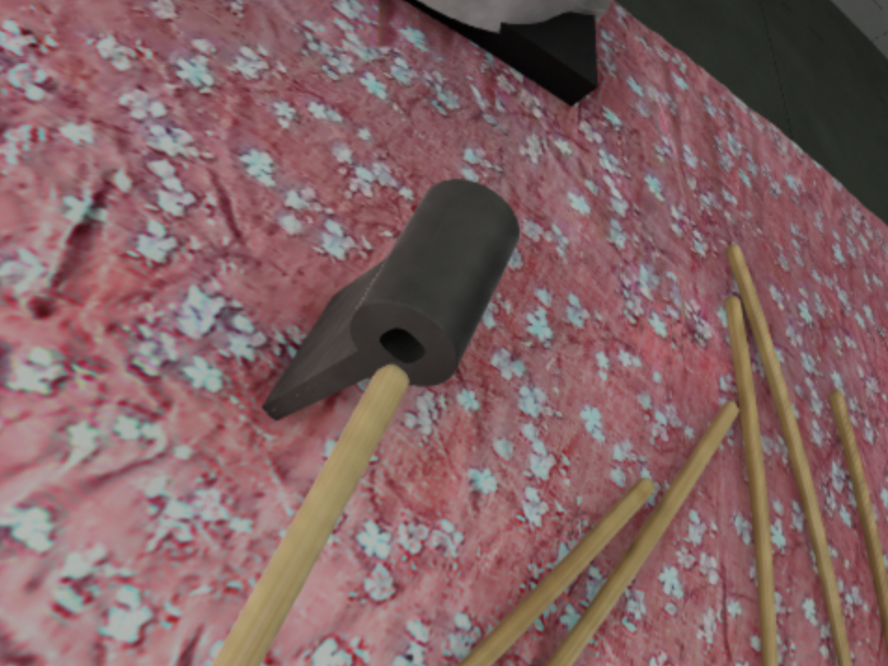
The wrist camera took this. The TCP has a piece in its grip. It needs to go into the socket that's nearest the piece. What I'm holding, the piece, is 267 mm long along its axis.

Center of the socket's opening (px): (402, 345)
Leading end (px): (396, 371)
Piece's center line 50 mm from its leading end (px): (292, 562)
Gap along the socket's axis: 17.8 mm
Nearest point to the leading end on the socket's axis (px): (372, 401)
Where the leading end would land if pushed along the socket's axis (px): (426, 315)
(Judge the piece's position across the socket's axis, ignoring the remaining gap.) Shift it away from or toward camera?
Away
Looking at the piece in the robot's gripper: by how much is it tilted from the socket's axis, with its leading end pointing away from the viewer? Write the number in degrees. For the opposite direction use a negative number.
0
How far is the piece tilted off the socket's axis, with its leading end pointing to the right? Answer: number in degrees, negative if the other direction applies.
0
